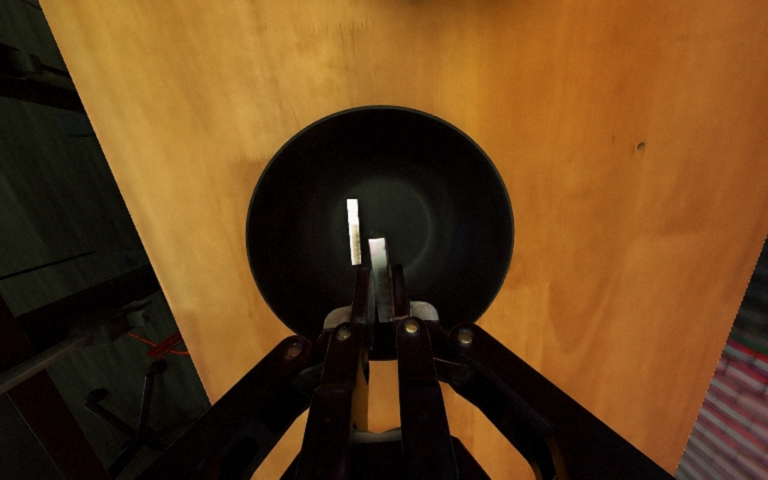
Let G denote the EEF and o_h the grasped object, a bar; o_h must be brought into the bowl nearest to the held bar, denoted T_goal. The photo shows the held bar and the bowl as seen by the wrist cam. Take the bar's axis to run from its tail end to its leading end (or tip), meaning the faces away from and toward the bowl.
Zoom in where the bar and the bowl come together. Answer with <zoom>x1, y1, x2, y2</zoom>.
<zoom>210, 50, 640, 480</zoom>
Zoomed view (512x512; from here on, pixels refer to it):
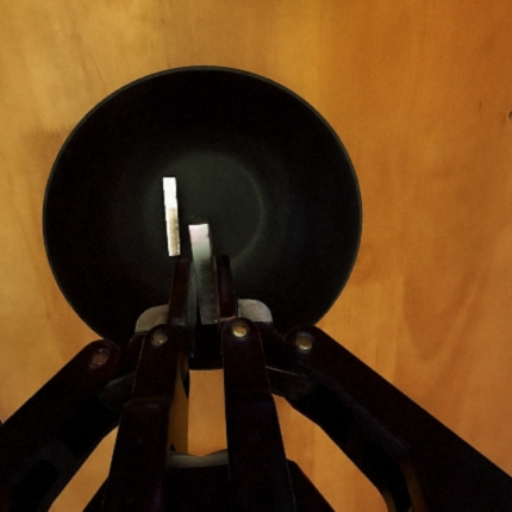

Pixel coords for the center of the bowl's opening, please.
(207, 242)

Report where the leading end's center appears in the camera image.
(205, 264)

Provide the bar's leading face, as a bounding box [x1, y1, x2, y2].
[190, 212, 219, 309]

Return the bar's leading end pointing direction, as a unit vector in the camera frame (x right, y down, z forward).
[0.00, -0.38, 0.93]

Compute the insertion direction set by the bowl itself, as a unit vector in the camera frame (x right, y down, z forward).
[-0.05, -0.28, 0.96]

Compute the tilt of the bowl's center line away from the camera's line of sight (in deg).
20

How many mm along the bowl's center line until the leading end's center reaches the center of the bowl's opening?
6 mm

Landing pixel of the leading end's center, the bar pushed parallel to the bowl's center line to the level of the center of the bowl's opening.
(205, 259)

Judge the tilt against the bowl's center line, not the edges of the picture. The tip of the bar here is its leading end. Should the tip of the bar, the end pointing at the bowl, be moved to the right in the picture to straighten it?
No

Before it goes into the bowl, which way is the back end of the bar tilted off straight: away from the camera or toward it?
The back end is tilted 5° away from the camera.

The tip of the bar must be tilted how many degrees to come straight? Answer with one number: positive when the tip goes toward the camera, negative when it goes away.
-5°

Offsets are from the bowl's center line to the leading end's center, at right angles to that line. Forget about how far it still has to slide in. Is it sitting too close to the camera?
No

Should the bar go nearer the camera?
Yes

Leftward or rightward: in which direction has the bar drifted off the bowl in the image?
Leftward
